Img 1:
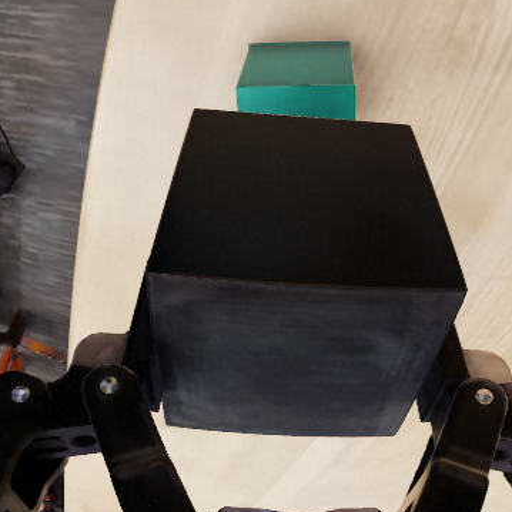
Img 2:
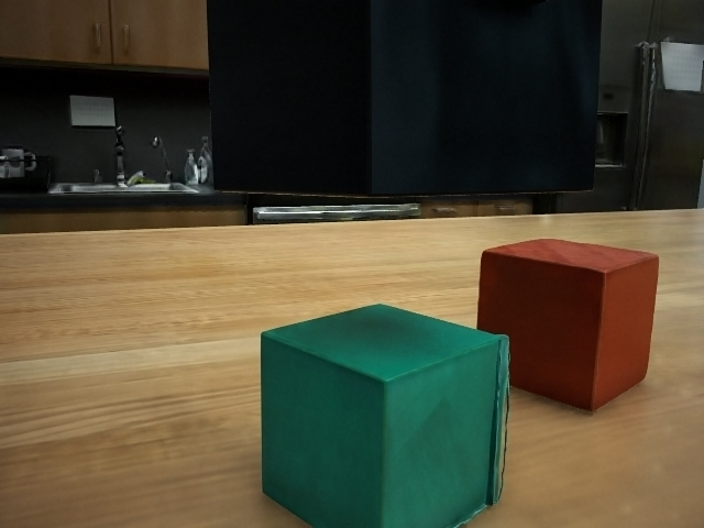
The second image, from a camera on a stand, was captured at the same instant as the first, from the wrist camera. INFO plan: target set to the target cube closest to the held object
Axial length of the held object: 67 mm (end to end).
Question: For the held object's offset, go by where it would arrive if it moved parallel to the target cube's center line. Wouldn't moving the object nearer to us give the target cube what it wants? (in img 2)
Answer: Yes
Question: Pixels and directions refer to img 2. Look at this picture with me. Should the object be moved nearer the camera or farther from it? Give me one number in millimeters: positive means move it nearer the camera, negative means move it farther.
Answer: +1.8 mm
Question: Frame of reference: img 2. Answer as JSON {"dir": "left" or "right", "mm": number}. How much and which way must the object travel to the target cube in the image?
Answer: {"dir": "left", "mm": 1.6}
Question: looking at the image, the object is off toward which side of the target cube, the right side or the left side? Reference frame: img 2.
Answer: the right side
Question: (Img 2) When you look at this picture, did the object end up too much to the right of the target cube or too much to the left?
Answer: right
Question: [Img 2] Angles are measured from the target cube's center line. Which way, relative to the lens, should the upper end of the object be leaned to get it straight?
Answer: Toward the lens
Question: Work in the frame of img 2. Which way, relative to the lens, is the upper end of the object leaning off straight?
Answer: Away from the lens
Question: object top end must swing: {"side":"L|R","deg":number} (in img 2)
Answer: {"side":"R","deg":2}
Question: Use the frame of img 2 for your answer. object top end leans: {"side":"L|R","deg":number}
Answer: {"side":"L","deg":2}
